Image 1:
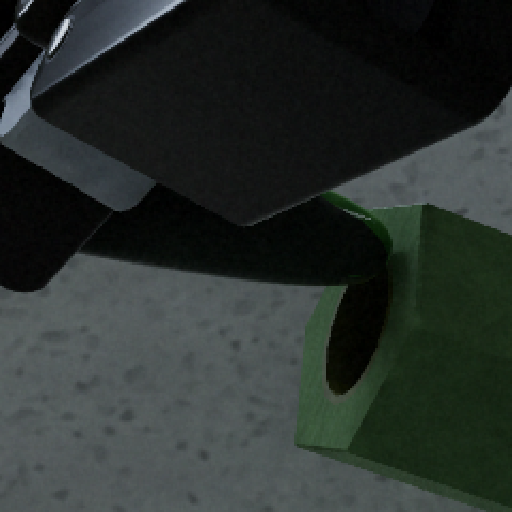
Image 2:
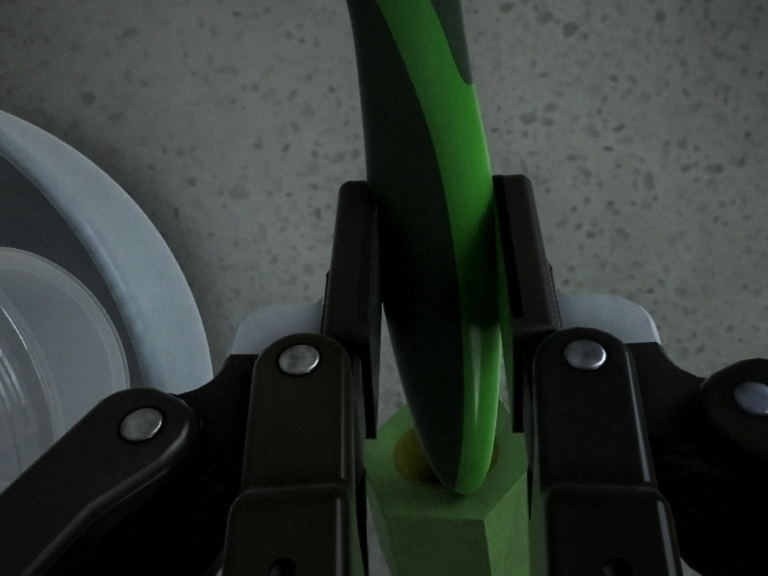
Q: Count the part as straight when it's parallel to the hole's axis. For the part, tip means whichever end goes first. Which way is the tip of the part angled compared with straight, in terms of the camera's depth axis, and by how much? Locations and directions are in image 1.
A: Toward the camera, 5°
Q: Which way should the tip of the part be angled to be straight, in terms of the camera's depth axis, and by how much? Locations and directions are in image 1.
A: Away from the camera, 5°
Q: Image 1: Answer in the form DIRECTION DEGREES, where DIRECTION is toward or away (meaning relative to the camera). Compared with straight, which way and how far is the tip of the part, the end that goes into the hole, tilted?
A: toward 5
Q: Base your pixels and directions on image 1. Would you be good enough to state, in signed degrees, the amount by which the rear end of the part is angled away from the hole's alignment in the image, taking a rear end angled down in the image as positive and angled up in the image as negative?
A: +5°
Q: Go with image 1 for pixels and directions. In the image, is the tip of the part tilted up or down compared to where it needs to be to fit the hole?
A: up
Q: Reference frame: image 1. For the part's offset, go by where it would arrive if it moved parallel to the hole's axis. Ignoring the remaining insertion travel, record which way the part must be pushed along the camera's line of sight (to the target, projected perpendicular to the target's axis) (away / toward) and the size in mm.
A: Away, 4.2 mm
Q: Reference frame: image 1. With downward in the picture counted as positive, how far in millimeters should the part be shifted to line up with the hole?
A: +10.1 mm
